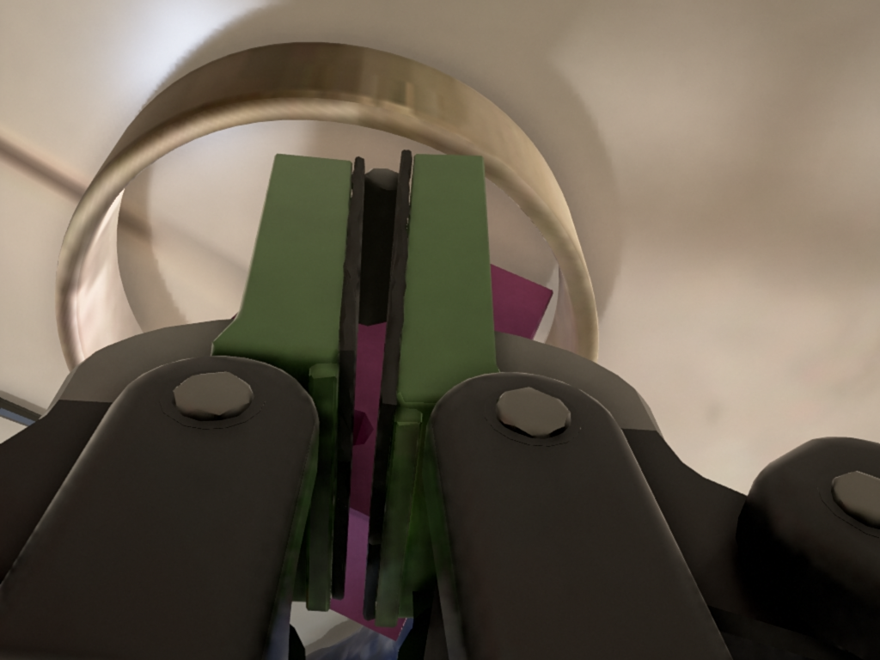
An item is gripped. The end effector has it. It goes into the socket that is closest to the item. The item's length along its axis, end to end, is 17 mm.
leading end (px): [367, 312]
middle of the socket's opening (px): [342, 424]
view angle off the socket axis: 47.1°
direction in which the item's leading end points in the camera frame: [-0.17, 0.80, 0.58]
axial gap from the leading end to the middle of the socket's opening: 13.6 mm
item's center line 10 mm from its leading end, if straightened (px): [388, 236]
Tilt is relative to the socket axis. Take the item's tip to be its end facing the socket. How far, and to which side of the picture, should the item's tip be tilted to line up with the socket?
6.1° to the left
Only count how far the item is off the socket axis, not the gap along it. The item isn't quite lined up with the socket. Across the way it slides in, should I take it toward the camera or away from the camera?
toward
